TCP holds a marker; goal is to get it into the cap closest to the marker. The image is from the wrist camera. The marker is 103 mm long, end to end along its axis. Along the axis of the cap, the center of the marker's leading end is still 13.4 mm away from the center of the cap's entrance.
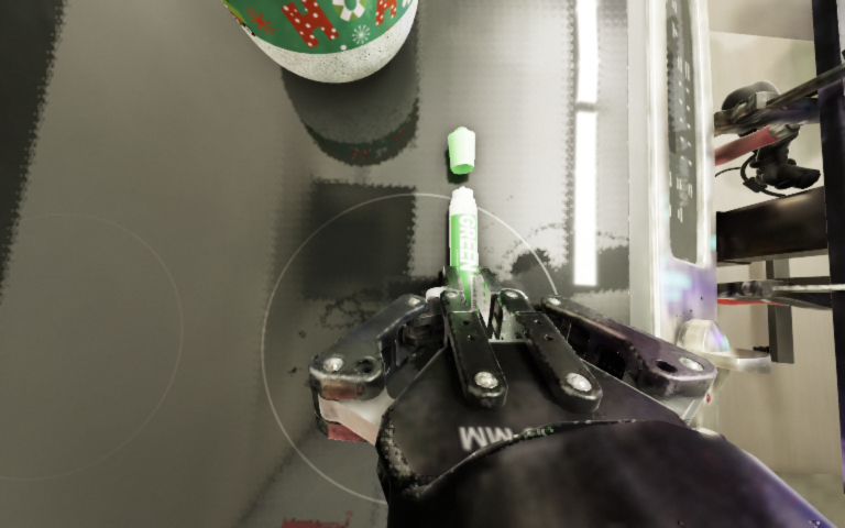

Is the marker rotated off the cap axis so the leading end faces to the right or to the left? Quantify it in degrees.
Right, 1°

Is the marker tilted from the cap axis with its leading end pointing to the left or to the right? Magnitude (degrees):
Right, 1°

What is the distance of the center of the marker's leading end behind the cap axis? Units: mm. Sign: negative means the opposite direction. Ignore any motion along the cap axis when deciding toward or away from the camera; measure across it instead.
-2.1

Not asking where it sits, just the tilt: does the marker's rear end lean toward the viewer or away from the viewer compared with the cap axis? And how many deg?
Toward, 1°

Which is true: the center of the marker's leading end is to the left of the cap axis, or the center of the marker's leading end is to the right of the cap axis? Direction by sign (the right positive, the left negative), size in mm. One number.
-0.4

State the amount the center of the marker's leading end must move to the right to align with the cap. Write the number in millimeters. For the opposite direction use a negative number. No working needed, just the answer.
0.4

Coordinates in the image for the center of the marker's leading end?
(462, 186)

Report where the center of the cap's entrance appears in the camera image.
(462, 169)

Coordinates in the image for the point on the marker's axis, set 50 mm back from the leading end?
(463, 260)

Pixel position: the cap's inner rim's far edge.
(462, 173)

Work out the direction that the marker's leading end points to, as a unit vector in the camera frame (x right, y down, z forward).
[0.00, -0.99, 0.11]

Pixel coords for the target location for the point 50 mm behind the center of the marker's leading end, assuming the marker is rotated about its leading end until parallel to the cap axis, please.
(465, 260)

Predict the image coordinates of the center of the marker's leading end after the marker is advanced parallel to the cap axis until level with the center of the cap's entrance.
(461, 167)

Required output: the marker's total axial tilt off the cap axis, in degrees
1°
